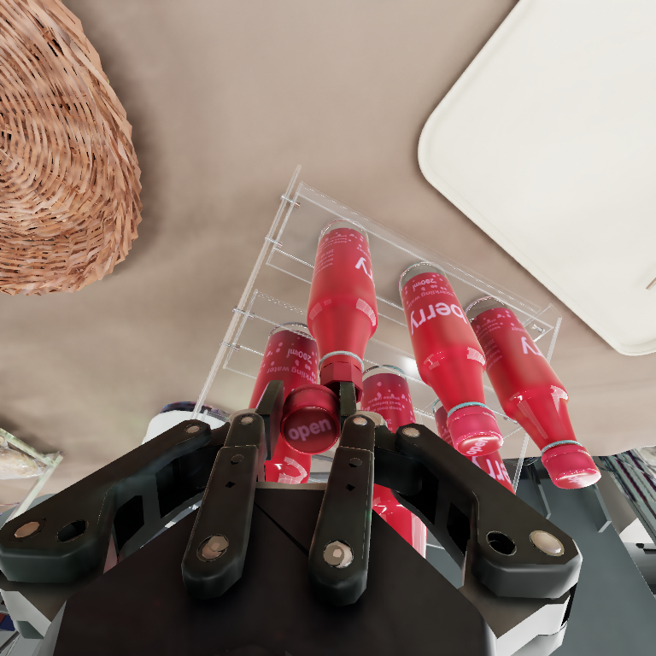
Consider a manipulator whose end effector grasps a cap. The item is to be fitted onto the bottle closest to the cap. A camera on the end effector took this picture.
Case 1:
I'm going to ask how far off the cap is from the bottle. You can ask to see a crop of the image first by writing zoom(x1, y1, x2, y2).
zoom(250, 350, 420, 520)
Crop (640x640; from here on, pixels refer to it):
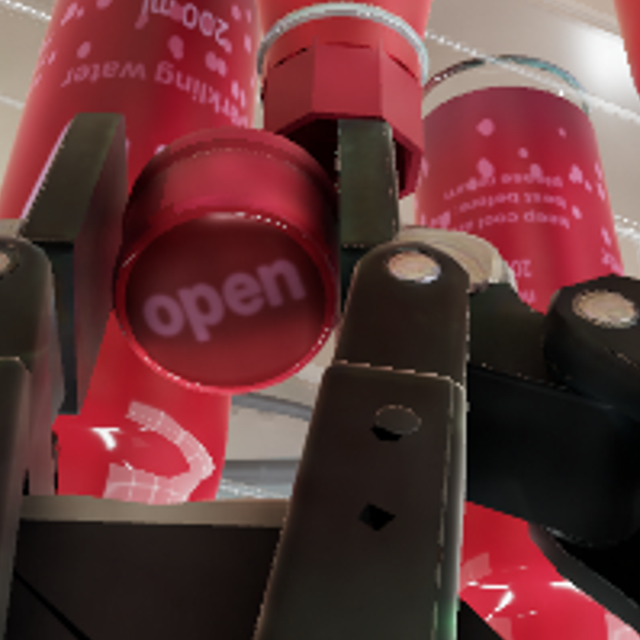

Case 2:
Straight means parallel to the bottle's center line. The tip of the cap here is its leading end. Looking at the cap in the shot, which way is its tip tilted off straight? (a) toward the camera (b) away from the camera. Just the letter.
b

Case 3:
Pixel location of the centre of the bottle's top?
[339, 166]

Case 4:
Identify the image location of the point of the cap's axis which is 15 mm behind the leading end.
[226, 291]

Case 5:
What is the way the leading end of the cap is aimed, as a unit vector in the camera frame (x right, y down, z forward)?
[0.01, -0.30, 0.95]

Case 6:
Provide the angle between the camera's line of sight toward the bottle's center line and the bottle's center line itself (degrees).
52°

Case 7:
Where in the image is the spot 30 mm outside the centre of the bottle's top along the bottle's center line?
[335, 366]

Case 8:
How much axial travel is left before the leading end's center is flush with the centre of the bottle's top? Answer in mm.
9.9 mm

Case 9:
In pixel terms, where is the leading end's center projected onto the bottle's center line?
[338, 225]

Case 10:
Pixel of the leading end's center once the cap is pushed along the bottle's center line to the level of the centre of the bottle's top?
[239, 164]
